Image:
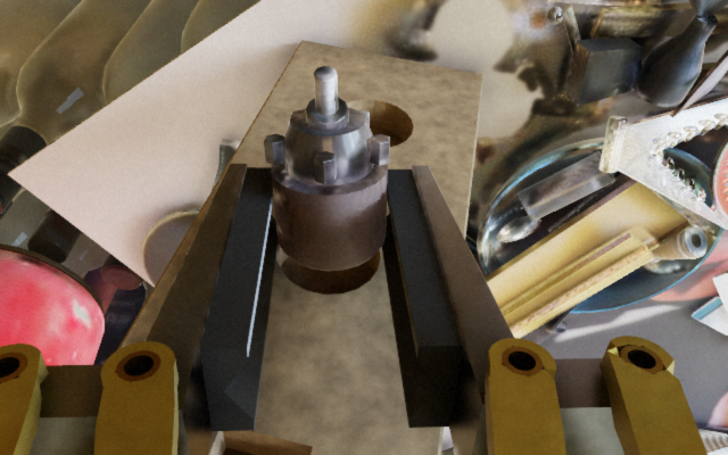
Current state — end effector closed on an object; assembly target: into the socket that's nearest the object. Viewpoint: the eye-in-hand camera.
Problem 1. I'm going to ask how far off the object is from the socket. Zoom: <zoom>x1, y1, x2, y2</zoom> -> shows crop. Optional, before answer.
<zoom>130, 0, 560, 430</zoom>
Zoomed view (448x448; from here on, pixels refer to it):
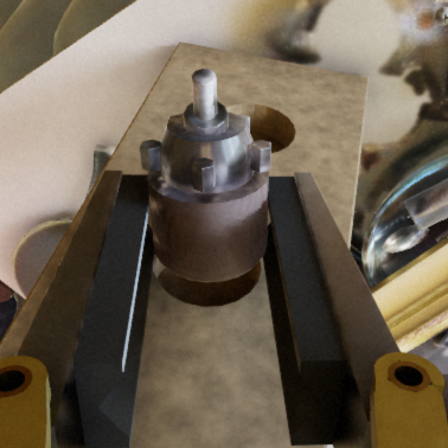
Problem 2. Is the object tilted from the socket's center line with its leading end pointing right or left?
Right
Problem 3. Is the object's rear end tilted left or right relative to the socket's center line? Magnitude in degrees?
Left, 5 deg
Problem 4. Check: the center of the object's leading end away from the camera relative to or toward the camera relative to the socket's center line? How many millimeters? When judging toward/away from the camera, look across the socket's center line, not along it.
Toward, 3.1 mm
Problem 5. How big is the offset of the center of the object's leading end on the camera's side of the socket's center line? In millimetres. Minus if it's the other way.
+3.1
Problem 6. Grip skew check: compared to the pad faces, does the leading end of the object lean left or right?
Right
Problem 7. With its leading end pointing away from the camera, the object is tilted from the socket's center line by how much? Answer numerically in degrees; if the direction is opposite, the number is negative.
-12
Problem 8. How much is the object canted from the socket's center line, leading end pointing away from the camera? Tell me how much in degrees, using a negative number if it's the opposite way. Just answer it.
-12
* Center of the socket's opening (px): (207, 263)
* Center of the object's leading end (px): (210, 251)
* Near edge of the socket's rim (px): (204, 306)
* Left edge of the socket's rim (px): (152, 259)
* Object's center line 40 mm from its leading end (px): (205, 104)
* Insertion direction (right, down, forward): [-0.09, 0.69, 0.72]
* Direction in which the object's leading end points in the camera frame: [0.00, 0.83, 0.56]
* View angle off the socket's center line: 41 deg
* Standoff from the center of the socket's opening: 8.3 mm
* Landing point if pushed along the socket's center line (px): (209, 272)
